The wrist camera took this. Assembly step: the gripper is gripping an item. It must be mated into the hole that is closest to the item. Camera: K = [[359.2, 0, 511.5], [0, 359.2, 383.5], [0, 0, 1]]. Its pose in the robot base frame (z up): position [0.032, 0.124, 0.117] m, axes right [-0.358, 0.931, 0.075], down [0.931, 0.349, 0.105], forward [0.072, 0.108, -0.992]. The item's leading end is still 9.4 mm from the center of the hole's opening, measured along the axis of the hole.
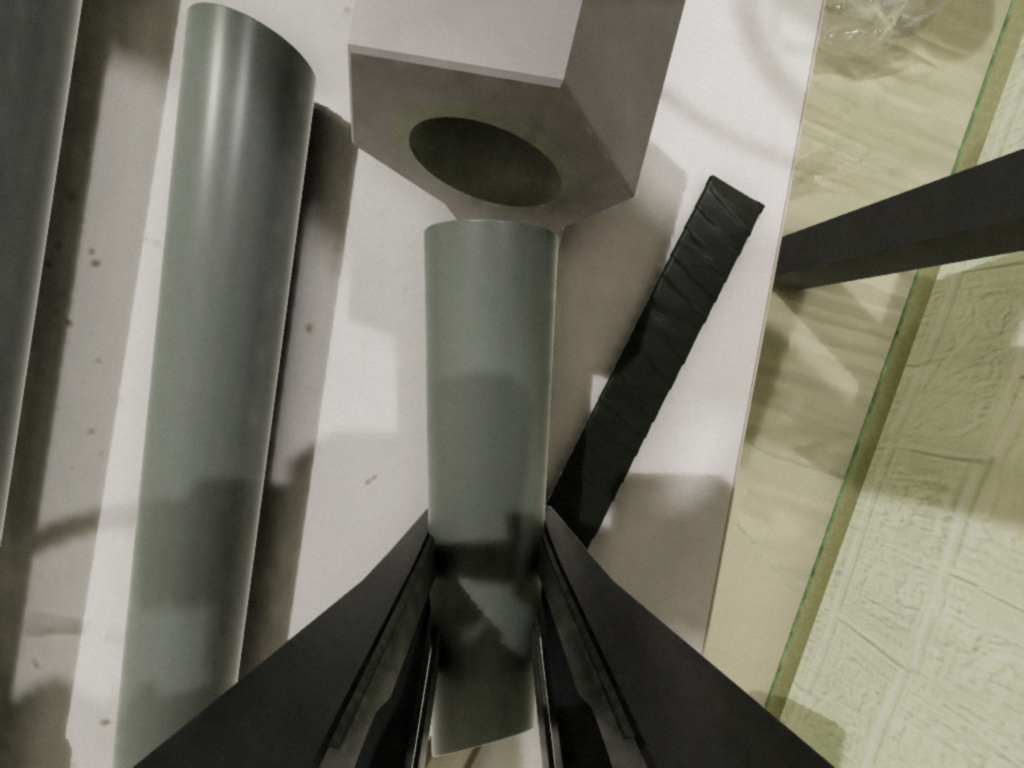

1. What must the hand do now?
Swing the item's rear end 13° left and 4° towards the camera, pivoting on its leading end. Shift the item 4 mm left and 5 mm towards the camera. Then guide it straight in.
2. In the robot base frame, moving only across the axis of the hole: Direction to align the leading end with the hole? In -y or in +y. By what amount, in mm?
3 mm -y
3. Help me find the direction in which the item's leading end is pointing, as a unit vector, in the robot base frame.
[-0.94, -0.34, 0.08]
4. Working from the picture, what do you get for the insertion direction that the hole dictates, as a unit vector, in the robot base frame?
[-0.99, -0.13, 0.00]
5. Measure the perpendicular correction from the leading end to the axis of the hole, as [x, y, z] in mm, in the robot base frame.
[0.4, -3.2, 5.4]
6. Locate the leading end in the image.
(491, 236)
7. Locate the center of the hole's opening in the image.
(486, 170)
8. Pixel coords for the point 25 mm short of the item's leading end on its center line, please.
(489, 361)
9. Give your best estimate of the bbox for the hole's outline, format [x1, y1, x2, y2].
[409, 117, 561, 206]
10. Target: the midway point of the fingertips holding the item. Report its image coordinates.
(487, 527)
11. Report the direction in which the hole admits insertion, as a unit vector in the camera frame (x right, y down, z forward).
[0.24, -0.97, -0.09]
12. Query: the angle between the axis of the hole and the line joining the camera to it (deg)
66
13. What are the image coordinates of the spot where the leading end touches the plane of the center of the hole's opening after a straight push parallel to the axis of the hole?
(502, 188)
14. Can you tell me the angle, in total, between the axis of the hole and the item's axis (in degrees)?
13
